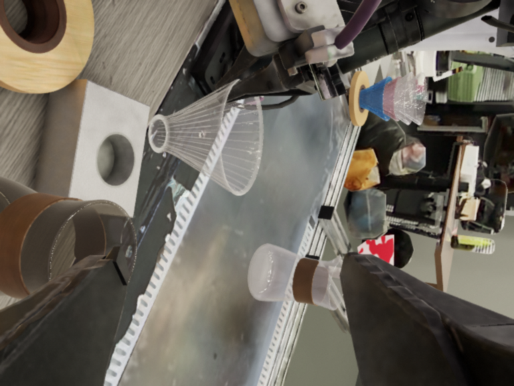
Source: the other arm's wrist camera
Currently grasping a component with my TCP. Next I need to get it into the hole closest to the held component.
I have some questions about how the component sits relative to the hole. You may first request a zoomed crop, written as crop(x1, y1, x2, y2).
crop(80, 80, 290, 290)
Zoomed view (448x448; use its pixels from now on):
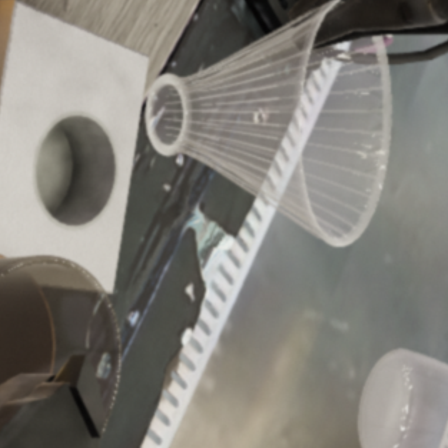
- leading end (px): (166, 114)

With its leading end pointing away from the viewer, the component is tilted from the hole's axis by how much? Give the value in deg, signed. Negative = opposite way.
-8

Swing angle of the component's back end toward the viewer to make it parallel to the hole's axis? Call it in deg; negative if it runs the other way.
+8
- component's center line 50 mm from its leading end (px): (277, 119)

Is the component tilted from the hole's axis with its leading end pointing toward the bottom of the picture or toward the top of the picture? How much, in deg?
down, 1°

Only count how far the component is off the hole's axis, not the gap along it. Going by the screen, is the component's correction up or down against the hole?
The correction is down on the screen.

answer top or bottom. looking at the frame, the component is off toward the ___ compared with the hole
top
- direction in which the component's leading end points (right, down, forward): [-0.94, -0.07, 0.33]
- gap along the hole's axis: 30 mm

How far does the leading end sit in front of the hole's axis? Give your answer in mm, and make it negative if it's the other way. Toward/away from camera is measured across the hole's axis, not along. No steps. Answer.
-17
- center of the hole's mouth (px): (77, 171)
